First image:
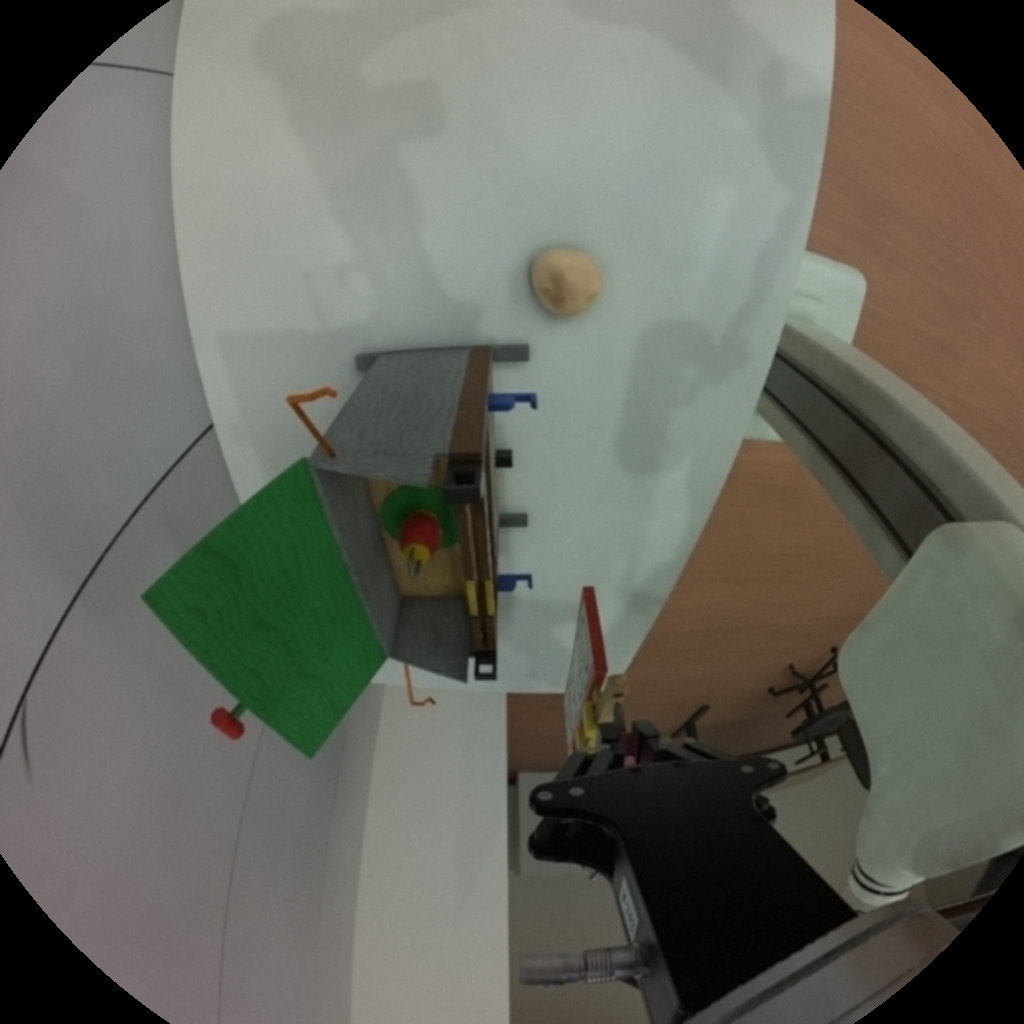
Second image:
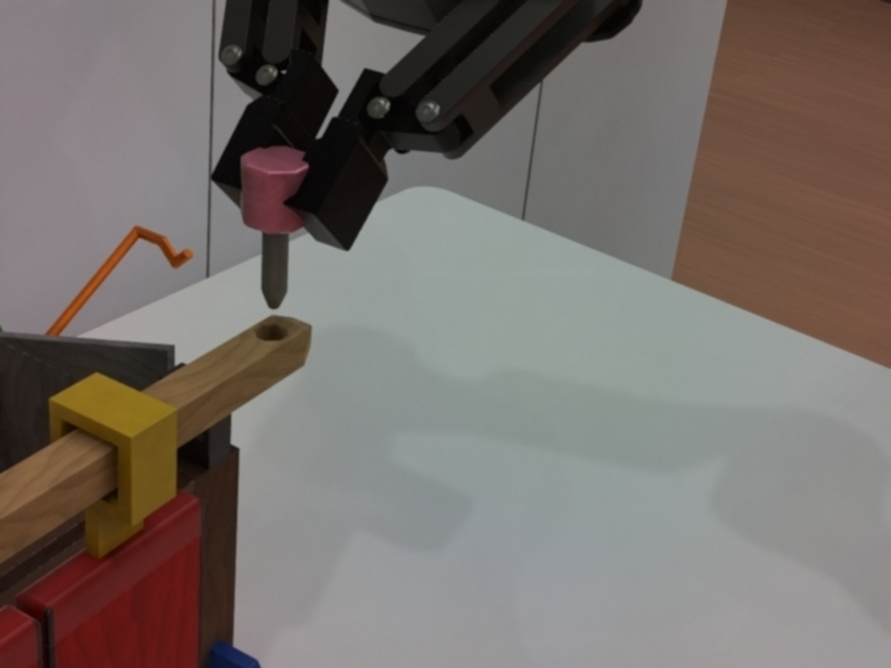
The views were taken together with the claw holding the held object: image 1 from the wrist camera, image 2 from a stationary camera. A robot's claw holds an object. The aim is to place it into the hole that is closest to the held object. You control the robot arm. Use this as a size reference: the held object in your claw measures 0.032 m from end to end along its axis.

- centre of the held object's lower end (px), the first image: x=617, y=702
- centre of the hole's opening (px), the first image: x=617, y=695
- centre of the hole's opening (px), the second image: x=270, y=333
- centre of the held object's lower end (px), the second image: x=273, y=307
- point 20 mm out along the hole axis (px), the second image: x=274, y=243
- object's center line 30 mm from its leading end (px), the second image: x=277, y=167
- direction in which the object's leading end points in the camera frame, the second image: [-0.08, 0.87, 0.48]
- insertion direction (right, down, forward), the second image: [-0.10, 0.86, 0.50]
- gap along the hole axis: 4.5 mm
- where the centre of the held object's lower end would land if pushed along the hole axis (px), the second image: x=272, y=327
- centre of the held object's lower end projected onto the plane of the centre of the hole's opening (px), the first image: x=615, y=694
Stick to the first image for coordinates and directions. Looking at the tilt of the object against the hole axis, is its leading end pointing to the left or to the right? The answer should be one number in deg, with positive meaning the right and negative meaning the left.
1
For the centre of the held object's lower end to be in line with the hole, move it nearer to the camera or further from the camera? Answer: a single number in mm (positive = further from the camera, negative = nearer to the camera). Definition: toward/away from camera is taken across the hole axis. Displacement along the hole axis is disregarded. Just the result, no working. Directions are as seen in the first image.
2.3
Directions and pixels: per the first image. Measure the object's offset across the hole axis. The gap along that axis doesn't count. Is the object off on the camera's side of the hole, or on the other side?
the camera's side
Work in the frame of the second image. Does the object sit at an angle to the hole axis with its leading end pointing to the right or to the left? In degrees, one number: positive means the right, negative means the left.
1
